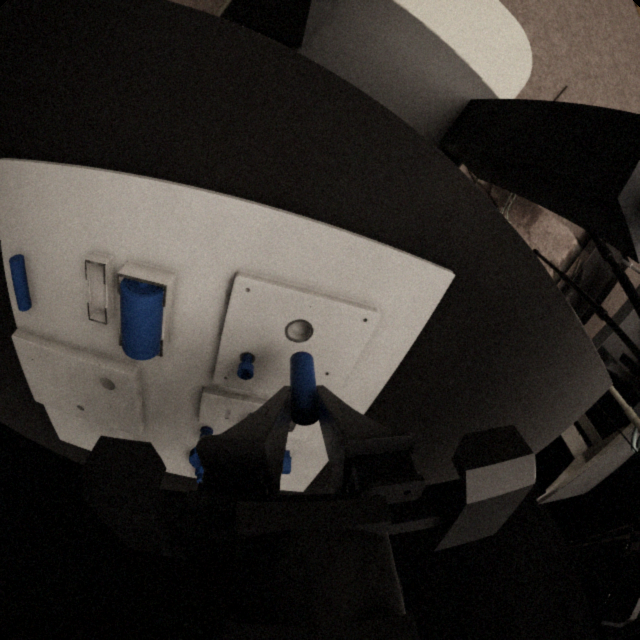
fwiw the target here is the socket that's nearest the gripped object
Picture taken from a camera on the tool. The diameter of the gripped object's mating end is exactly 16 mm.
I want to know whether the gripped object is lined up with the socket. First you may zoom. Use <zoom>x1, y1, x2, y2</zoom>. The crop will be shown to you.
<zoom>220, 300, 370, 450</zoom>
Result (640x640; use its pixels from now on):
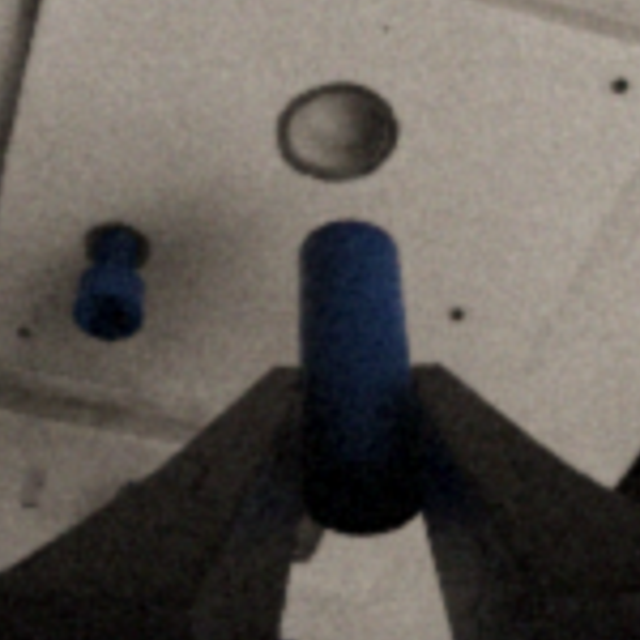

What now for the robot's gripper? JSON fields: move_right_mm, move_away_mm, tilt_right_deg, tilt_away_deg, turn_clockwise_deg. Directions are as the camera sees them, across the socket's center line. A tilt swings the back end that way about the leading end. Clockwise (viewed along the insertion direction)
{"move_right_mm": -0.2, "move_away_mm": 0.3, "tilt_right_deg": 1, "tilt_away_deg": 2, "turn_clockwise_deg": 0}

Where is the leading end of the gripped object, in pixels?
(348, 256)

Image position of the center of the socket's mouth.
(337, 133)

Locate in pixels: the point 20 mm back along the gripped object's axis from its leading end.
(353, 345)

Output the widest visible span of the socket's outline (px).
96

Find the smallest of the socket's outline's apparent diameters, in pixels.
76

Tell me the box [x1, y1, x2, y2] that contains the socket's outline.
[289, 94, 384, 170]

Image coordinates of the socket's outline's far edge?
(340, 171)

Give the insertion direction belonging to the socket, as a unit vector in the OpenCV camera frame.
[-0.10, -0.58, 0.81]

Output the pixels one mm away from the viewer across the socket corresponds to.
4.5

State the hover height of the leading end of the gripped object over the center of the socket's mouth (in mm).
32

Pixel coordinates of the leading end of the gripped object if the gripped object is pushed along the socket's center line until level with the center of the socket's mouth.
(338, 131)
